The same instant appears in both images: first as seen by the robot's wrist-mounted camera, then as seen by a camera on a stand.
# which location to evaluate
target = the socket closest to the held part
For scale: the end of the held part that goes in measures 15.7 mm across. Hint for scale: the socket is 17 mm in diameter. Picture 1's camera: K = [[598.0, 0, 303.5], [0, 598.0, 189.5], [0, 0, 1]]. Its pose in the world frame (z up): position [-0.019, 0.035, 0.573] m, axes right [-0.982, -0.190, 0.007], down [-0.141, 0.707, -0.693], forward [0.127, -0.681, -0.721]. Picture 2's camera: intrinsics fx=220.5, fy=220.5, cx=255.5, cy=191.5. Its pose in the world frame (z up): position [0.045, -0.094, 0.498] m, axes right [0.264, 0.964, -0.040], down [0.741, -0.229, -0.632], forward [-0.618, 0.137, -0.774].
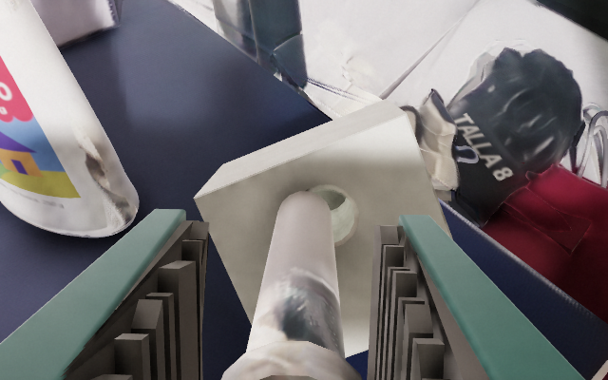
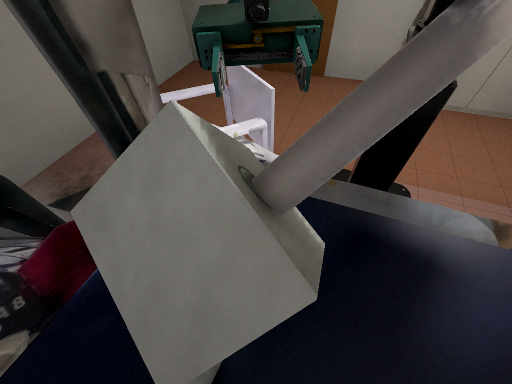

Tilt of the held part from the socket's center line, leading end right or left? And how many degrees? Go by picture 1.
Left, 1°
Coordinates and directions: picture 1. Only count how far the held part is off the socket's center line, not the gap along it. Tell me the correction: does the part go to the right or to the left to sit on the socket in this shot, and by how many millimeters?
To the right, 6 millimeters
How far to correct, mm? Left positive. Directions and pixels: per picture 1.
-6 mm
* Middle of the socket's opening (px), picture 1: (325, 216)
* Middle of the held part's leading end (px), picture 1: (304, 217)
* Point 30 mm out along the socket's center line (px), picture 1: (326, 248)
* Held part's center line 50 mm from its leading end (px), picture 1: (300, 280)
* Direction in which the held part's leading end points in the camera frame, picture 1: [0.02, -0.23, 0.97]
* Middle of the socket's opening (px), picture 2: (257, 186)
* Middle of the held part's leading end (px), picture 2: (268, 196)
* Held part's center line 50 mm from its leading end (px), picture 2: (401, 85)
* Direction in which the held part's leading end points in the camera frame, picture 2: [-0.74, 0.63, 0.22]
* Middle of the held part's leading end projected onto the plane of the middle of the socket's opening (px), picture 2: (265, 199)
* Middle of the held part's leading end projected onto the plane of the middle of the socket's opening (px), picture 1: (304, 215)
